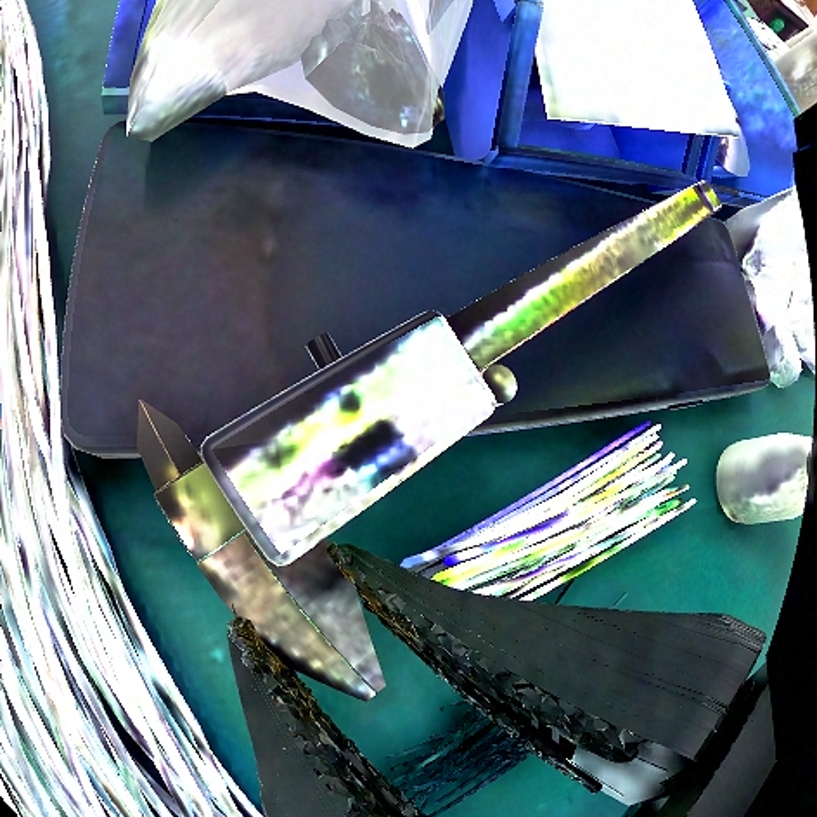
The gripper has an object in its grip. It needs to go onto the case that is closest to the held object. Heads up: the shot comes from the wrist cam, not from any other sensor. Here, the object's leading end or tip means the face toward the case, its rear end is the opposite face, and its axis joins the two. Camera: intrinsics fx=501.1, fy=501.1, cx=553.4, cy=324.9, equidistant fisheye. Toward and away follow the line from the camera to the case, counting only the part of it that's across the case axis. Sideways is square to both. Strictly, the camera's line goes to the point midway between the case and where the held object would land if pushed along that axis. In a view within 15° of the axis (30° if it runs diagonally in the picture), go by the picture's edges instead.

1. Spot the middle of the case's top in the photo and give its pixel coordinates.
(531, 279)
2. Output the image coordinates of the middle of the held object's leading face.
(567, 299)
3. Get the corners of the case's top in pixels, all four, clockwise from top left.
(109, 116), (727, 220), (774, 383), (59, 446)
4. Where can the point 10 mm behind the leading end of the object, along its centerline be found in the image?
(587, 287)
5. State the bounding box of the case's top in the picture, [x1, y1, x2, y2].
[59, 116, 774, 446]
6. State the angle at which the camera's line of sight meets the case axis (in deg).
41.3
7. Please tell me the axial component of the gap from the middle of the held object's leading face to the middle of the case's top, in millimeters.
24.2
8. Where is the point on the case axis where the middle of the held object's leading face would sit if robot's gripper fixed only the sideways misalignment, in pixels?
(570, 251)
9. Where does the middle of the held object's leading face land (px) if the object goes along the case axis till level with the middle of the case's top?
(526, 324)
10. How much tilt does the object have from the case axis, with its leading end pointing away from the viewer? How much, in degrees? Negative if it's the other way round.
-0.2
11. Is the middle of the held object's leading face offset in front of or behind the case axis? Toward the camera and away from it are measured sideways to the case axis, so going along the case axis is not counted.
in front
